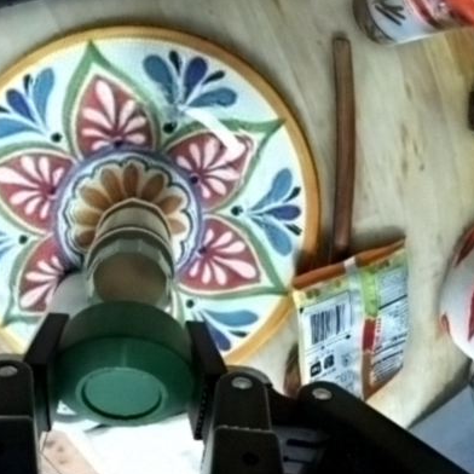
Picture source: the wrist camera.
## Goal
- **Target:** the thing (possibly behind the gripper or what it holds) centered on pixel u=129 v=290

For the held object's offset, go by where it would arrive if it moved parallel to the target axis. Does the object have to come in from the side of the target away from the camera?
Yes

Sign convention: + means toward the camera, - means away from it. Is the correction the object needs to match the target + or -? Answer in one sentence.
The correction is +.

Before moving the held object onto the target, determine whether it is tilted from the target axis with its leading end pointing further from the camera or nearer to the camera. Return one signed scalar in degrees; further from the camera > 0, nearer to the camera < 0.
-13

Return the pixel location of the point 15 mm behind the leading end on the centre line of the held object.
[122, 387]

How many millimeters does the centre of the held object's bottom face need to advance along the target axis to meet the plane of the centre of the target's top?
35.5 mm

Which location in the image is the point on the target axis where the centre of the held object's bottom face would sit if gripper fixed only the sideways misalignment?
[125, 335]

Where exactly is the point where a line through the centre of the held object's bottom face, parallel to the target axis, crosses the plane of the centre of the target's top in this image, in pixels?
[128, 302]
